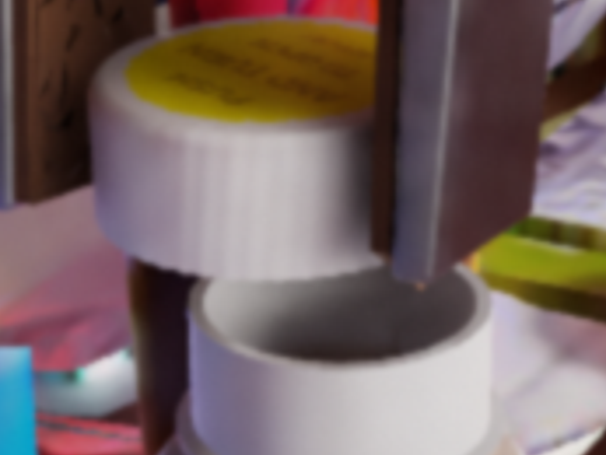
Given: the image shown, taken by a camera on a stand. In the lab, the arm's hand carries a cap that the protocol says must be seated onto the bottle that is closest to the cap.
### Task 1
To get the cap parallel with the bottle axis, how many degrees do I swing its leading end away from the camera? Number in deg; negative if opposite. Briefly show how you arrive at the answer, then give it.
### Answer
Leading end at [275, 205]
10 mm back along its center line: [272, 115]
If it were straight, that would be at [273, 115]
The difference has a component of 0.4 px further from the camera
At about 3.59 px/mm, that's 0.4 / 3.59 = 0.1 mm
Its back end leans asin(0.1 / 10) = 1° that way, so its leading end points nearer to the camera
Final answer: 1
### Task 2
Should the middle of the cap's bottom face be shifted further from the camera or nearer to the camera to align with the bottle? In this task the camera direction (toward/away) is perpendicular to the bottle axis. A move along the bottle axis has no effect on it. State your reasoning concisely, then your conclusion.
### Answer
Leading end at [275, 205], bottle at [339, 299]
Gap along the axis ≈ 7.9 mm
Pushed straight on, it lands at [276, 274]
Its miss has a component of 25.4 px further from the camera
Scale that way ≈ 4.17 px/mm
Offset = 25.4 / 4.17 = 6.1 mm
Final answer: Nearer
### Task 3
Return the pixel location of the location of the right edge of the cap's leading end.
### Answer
[457, 201]
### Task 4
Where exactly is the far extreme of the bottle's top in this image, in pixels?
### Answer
[337, 236]
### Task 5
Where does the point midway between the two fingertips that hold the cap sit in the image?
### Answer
[255, 204]
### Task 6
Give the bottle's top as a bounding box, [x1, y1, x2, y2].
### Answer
[189, 237, 490, 369]
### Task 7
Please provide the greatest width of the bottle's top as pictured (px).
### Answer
302
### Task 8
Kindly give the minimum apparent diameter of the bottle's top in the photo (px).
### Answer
131
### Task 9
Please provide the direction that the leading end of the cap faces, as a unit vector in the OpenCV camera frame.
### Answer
[0.04, 0.92, 0.38]
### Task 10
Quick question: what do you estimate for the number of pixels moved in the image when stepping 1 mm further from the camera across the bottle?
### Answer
4.3
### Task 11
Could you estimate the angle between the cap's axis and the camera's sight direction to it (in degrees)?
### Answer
67
